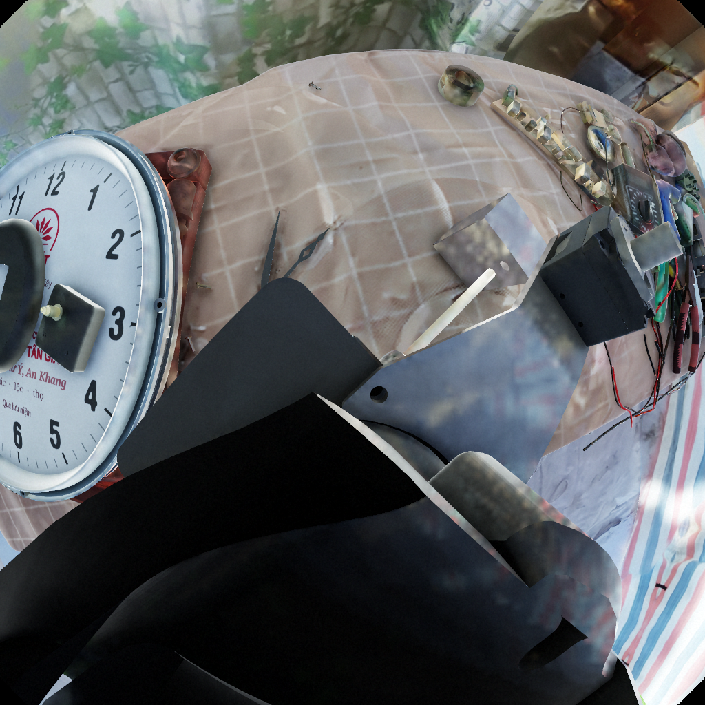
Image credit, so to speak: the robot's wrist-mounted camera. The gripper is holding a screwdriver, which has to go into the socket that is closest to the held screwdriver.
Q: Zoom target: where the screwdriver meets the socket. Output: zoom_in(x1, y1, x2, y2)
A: zoom_in(450, 220, 550, 320)
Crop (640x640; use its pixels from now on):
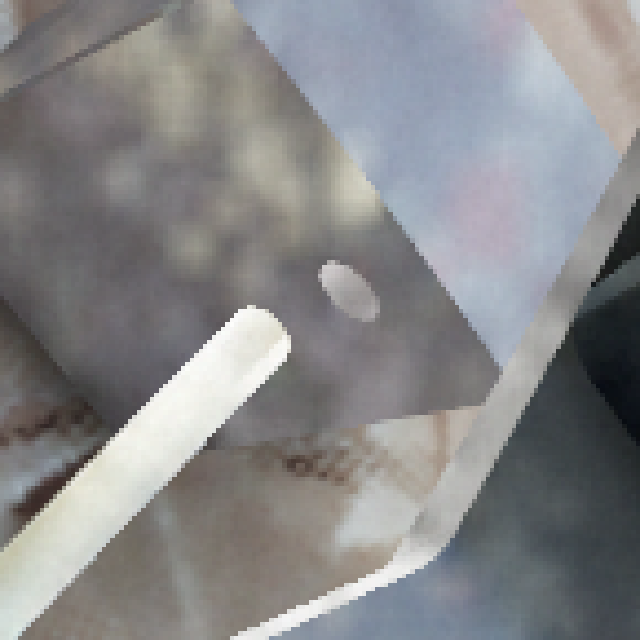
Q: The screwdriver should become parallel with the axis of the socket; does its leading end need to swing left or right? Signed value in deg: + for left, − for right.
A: -1
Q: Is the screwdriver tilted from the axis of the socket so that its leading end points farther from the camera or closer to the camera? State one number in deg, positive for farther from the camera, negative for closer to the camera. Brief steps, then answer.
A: Leading end at [263, 333]
30 mm back along its center line: [93, 523]
If it were straight, that would be at [77, 535]
The difference has a component of 17.1 px closer to the camera
At about 4.48 px/mm, that's 17.1 / 4.48 = 3.8 mm
Its back end leans asin(3.8 / 30) = 7° that way, so its leading end points farther from the camera
Final answer: 7
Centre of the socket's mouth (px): [349, 291]
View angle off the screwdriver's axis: 51°
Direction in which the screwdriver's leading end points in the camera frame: [0.70, -0.68, 0.21]
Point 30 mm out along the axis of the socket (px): [175, 486]
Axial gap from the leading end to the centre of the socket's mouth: 10.8 mm
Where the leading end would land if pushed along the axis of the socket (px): [323, 266]
